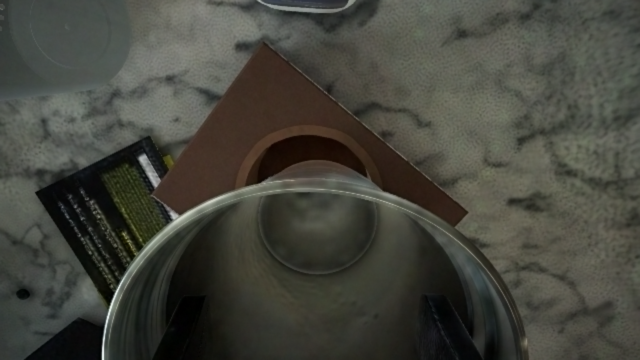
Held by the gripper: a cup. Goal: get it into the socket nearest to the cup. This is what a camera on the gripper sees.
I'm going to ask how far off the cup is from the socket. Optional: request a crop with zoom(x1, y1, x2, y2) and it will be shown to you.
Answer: zoom(180, 20, 520, 360)
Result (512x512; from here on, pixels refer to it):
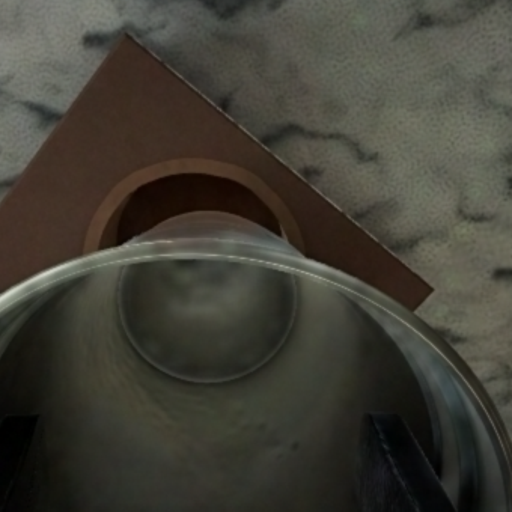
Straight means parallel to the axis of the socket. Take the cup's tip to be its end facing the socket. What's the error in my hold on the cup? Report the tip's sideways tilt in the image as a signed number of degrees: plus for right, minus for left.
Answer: -2°
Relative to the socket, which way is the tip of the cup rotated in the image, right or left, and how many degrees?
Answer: Left, 2 degrees
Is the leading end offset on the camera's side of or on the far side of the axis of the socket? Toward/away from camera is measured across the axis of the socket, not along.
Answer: far side
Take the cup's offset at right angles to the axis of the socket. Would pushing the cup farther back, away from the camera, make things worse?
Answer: Yes
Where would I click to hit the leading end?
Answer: (209, 296)
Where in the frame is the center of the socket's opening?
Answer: (193, 269)
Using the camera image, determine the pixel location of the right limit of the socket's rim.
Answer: (291, 285)
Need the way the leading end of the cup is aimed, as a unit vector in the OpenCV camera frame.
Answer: [0.00, -0.22, 0.97]
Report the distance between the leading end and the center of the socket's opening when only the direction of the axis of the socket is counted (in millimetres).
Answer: 12.3
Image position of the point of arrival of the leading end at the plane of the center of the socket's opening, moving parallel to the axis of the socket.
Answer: (210, 286)
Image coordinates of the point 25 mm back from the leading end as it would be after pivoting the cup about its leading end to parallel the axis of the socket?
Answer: (206, 321)
